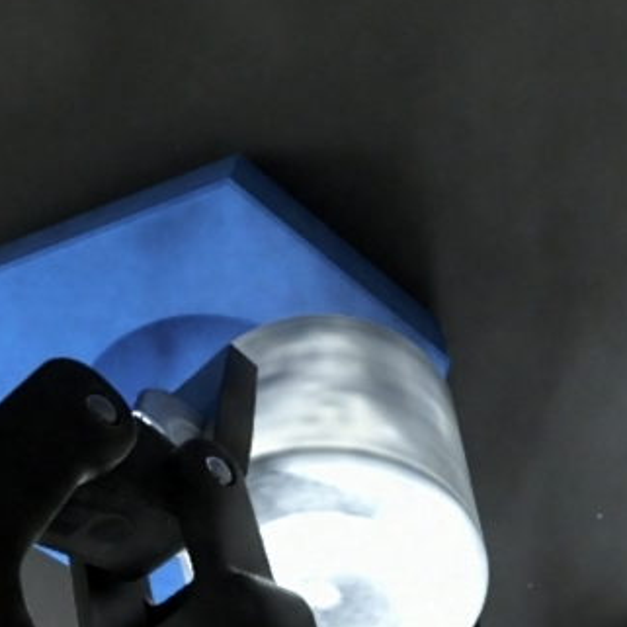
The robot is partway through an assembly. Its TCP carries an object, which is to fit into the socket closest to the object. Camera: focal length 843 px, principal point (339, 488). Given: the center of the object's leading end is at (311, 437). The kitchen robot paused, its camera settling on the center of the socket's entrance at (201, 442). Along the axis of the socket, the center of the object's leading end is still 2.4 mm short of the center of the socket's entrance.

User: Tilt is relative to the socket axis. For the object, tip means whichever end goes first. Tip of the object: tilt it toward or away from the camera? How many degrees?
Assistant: Away, 3.0°

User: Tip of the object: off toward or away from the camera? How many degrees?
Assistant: Toward, 3.0°

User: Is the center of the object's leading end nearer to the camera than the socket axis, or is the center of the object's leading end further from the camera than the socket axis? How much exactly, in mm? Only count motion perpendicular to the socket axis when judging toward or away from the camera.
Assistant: Nearer, 6.9 mm

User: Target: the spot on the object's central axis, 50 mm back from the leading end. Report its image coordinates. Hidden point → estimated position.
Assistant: (307, 595)

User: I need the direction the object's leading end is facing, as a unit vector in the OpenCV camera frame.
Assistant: [-0.01, -0.59, 0.80]

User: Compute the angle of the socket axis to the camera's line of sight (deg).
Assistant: 31.3 deg

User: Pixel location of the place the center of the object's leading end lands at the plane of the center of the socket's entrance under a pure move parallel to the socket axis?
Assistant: (311, 432)

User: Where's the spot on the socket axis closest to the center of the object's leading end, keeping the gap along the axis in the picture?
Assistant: (200, 448)

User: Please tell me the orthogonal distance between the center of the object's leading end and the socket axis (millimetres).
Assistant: 24.8 mm
